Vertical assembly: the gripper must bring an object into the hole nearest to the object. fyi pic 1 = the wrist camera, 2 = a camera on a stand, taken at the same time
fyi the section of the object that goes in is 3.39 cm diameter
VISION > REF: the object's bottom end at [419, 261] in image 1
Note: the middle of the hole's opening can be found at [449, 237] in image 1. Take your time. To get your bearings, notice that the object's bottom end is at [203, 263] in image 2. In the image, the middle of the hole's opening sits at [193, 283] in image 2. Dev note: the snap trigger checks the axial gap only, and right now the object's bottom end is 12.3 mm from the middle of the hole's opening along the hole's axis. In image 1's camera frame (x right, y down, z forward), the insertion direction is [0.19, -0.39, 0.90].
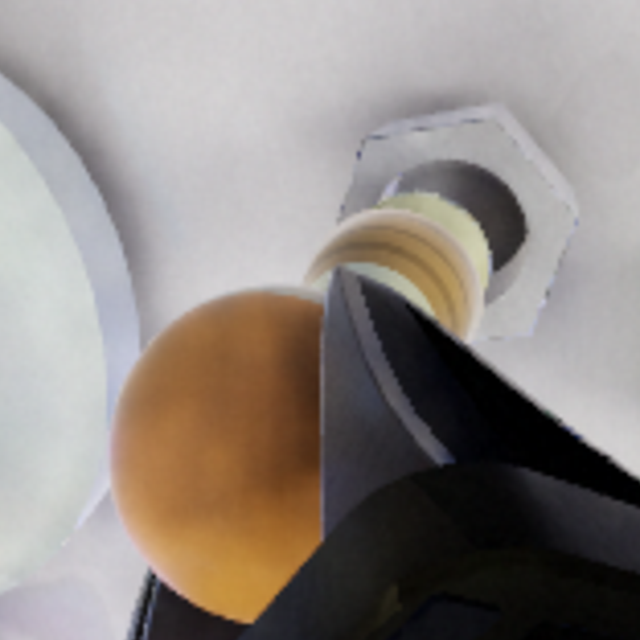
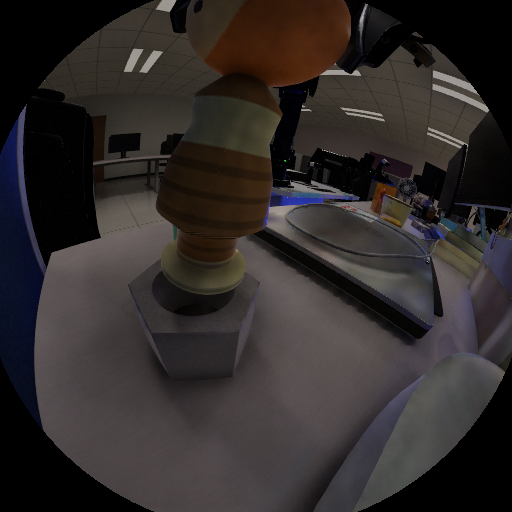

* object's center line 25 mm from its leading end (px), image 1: [388, 302]
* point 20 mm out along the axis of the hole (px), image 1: [439, 259]
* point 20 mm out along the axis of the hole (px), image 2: [192, 239]
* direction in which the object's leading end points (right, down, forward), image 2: [-0.27, 0.81, 0.52]
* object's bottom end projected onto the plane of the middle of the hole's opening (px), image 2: [203, 289]
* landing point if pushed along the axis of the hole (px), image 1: [426, 247]

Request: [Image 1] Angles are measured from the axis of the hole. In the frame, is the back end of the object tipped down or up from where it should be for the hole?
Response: down

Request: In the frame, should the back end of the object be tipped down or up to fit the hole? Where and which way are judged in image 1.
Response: up

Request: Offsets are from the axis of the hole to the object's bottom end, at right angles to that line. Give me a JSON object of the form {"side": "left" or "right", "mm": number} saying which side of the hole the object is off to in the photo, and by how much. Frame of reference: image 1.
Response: {"side": "left", "mm": 5.0}

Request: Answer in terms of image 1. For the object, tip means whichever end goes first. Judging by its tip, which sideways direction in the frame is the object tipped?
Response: Right

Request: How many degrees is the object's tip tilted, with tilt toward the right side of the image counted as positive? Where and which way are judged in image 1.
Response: 6°

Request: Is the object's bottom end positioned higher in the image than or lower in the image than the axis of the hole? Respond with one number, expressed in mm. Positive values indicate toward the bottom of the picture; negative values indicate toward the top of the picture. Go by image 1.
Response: +2.5

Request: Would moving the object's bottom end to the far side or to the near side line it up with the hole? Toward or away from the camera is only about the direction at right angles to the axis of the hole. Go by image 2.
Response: far side
